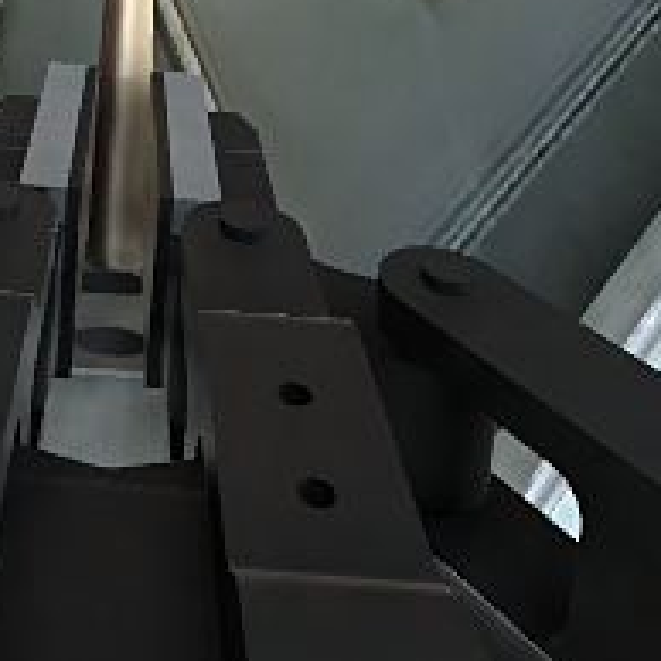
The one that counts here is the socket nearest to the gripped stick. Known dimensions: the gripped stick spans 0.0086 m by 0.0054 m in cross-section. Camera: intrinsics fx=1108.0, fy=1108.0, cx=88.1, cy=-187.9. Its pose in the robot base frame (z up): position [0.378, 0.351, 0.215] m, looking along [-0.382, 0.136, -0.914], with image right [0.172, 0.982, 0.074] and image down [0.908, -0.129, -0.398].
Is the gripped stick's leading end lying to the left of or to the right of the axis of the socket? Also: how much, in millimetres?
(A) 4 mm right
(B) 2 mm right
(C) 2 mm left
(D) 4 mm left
B
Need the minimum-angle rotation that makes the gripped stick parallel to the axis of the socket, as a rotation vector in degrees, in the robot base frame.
[1, 4, 0]
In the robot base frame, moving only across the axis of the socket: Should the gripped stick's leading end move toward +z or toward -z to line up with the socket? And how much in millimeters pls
-z, 2 mm
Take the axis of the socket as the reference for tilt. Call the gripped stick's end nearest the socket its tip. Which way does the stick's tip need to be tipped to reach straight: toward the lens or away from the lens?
Away from the lens, by 4°.
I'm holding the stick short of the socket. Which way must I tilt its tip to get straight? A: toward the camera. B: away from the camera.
B
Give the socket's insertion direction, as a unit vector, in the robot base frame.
[0.93, -0.21, -0.31]
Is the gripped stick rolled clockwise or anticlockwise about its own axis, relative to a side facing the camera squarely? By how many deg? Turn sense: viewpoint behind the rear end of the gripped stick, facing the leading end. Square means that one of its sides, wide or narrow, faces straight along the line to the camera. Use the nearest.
Anticlockwise, 7°
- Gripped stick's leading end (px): x=114, y=267
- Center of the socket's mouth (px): x=101, y=282
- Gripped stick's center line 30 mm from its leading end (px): x=129, y=41
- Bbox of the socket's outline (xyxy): [57, 270, 146, 294]
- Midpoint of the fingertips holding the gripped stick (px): x=119, y=158
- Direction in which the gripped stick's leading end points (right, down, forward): [-0.07, 0.98, -0.17]
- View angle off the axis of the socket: 73°
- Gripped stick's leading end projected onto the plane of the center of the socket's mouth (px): x=113, y=287
